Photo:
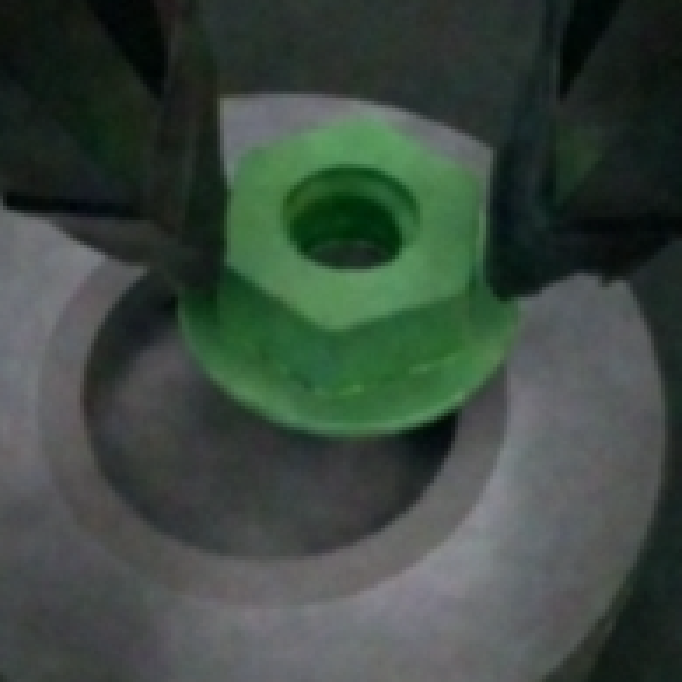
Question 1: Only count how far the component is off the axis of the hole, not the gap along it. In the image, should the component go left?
Yes
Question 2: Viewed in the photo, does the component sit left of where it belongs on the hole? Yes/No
No
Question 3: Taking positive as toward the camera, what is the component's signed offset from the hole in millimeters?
-9 mm
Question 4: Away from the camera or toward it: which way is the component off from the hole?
away
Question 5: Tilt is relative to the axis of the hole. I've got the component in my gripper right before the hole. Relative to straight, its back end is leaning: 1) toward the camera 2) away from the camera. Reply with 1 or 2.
2
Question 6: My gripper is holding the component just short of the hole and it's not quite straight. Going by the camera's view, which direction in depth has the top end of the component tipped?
Away from the camera
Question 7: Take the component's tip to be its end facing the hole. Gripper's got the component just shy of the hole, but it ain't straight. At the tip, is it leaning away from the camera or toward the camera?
Toward
